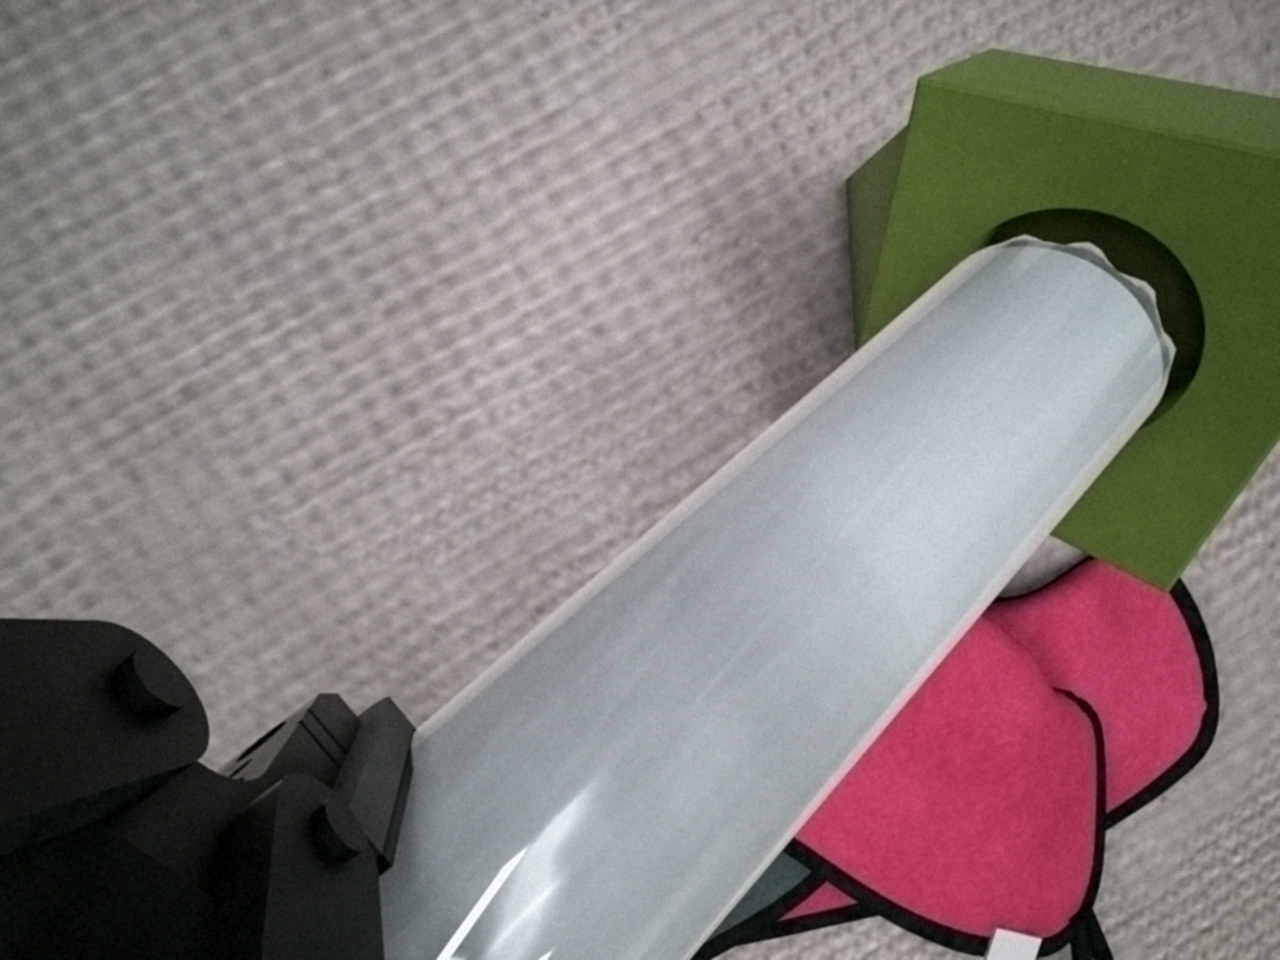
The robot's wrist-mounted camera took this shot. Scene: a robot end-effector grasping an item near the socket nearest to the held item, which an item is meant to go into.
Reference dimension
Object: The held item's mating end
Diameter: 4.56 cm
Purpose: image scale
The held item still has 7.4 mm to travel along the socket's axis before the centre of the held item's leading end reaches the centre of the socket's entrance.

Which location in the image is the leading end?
[1048, 338]
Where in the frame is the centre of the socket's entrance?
[1054, 334]
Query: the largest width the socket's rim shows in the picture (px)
269 px
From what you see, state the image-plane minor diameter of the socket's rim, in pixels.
235 px
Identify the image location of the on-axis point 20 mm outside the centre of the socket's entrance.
[1012, 373]
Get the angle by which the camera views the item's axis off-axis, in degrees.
41°
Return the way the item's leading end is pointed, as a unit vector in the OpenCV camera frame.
[0.72, -0.59, 0.37]
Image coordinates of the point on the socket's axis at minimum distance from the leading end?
[1040, 348]
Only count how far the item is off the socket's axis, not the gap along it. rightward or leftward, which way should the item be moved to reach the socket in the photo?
leftward
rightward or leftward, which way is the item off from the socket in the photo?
rightward
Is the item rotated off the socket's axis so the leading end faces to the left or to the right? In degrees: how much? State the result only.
Right, 3°
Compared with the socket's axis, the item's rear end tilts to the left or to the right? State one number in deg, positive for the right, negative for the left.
-3
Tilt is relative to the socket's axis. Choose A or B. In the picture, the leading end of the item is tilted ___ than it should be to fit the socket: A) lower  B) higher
B
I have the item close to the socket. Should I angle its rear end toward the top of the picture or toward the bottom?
Top
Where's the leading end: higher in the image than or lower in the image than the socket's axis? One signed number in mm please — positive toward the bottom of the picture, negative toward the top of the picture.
-2.7
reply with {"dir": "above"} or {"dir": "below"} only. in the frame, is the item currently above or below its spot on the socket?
{"dir": "above"}
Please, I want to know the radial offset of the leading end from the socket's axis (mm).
2.8 mm
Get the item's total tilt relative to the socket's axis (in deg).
11°
